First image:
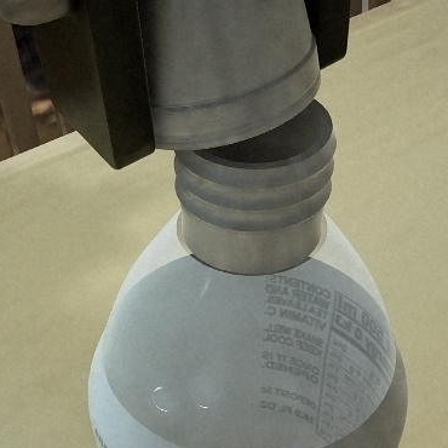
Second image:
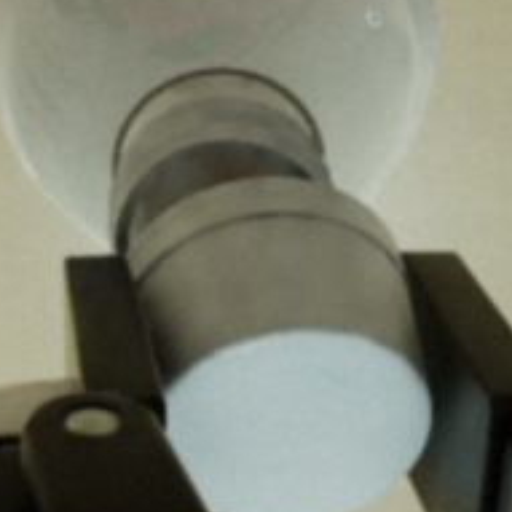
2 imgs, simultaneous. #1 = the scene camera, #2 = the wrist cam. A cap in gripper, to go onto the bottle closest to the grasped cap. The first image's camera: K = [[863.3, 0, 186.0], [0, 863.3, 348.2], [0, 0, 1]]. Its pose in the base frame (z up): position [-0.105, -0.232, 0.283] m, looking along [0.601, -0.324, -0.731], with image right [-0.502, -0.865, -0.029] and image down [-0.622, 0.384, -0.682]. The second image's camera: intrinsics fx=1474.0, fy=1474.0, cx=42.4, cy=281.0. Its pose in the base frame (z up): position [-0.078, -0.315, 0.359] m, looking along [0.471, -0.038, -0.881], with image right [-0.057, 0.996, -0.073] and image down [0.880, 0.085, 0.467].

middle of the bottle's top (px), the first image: (254, 123)
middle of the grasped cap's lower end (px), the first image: (218, 99)
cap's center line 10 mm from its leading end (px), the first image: (205, 38)
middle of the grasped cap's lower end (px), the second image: (256, 292)
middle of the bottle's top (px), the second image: (223, 241)
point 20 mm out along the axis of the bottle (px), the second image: (230, 327)
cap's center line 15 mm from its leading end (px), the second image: (277, 383)
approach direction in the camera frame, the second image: [0.07, -0.47, 0.88]
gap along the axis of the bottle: 3.6 mm
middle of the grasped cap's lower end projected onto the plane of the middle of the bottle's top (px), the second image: (255, 277)
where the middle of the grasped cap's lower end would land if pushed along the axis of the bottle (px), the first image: (218, 118)
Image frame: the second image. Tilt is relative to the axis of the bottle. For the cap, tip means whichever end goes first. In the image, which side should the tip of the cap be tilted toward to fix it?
Right
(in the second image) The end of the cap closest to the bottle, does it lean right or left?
It leans left.
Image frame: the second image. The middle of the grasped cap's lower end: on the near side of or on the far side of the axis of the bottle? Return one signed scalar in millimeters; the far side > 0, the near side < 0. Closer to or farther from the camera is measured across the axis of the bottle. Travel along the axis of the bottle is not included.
5.1
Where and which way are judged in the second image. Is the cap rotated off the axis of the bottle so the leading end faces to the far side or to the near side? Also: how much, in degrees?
12 deg to the near side
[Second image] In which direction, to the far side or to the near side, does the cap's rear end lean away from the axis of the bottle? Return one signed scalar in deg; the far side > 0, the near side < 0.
12
